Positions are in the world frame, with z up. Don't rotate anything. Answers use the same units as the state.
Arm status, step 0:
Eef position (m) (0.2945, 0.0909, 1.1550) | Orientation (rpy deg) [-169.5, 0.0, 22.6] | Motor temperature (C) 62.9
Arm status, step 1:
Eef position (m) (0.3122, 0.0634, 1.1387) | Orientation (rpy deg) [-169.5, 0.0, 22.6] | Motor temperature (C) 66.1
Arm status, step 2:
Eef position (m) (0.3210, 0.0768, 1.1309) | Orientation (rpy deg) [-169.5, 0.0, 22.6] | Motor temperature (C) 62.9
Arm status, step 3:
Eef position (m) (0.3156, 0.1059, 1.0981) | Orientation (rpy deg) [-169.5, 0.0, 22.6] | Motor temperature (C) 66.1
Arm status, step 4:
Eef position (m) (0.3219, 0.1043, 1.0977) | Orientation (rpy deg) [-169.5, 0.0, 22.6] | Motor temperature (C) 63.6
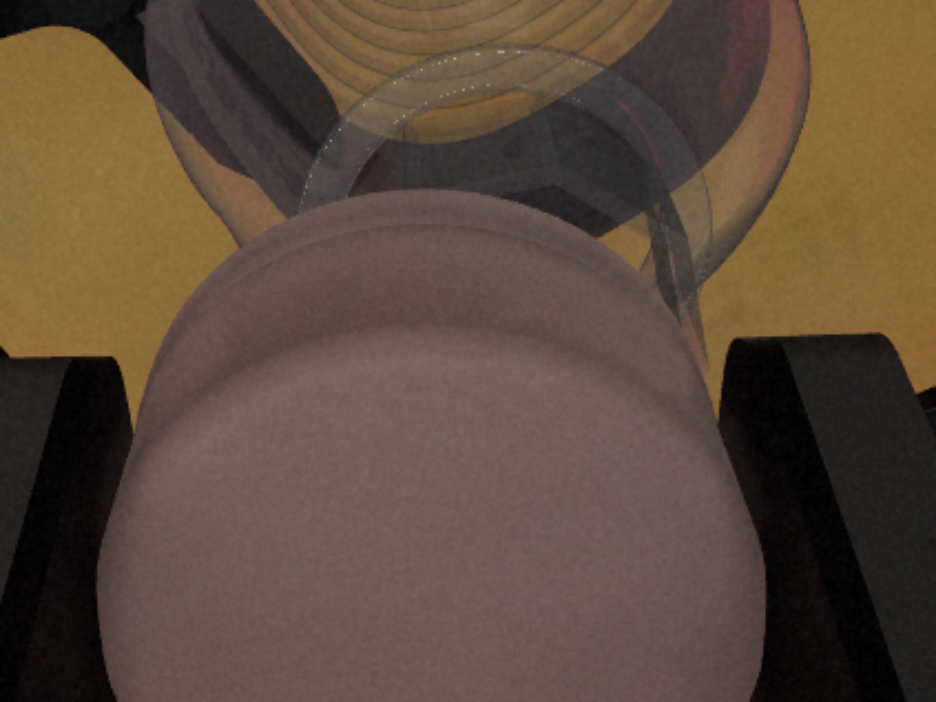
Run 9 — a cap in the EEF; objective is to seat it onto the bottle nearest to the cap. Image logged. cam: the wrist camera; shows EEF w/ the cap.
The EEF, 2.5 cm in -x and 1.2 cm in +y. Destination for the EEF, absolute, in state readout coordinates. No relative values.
(0.2969, 0.1163, 1.0977)

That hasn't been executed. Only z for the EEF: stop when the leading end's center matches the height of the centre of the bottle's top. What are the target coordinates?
(0.3219, 0.1043, 1.0792)
